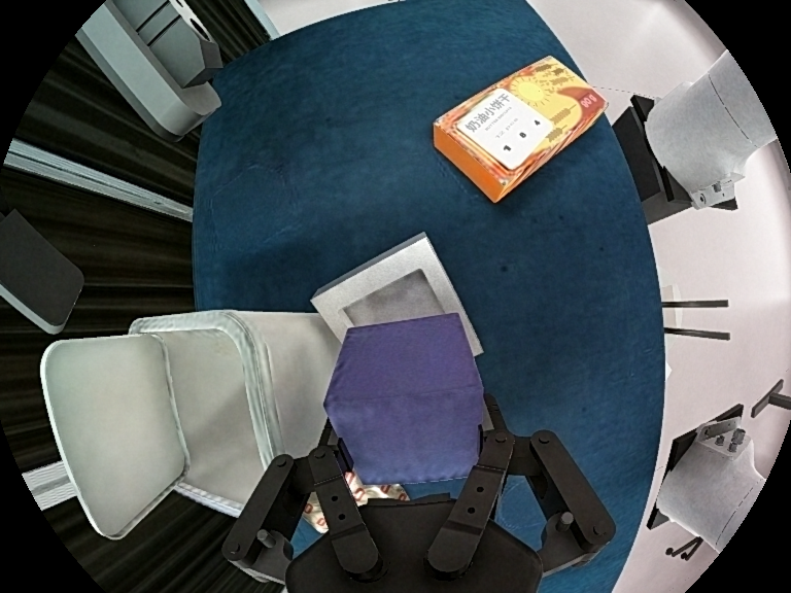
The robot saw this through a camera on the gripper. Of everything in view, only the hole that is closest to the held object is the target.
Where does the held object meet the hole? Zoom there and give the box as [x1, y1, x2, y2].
[210, 220, 510, 520]
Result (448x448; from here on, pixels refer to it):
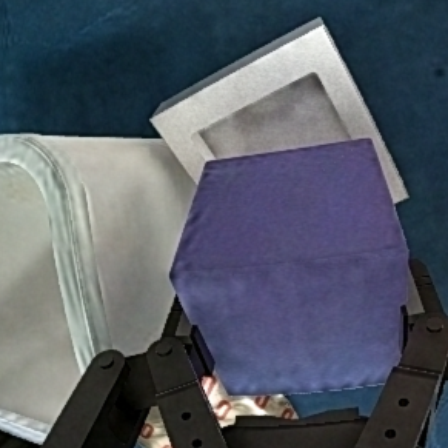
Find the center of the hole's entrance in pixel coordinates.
(285, 163)
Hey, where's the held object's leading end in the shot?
(300, 217)
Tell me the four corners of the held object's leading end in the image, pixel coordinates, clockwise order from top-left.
(206, 158), (371, 135), (379, 263), (242, 279)
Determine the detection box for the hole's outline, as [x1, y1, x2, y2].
[188, 70, 377, 238]
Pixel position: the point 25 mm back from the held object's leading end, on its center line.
(301, 254)
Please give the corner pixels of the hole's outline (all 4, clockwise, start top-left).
(188, 135), (315, 70), (377, 187), (261, 238)
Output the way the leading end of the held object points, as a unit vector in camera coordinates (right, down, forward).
[0.03, -0.40, 0.92]
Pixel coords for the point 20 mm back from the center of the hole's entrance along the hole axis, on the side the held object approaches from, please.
(285, 184)
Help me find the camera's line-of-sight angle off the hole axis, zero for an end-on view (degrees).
30
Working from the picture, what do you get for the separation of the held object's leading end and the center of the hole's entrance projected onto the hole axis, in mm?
33.6
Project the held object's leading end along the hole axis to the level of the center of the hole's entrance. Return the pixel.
(298, 178)
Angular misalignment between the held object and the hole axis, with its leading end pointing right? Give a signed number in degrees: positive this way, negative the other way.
0
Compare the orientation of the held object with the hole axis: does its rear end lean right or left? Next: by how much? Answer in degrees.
0°
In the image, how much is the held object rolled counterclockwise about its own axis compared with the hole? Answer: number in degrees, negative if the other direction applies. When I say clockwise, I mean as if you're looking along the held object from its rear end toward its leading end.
-19
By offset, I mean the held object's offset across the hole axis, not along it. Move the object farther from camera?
No
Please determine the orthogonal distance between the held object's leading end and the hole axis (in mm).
11.2
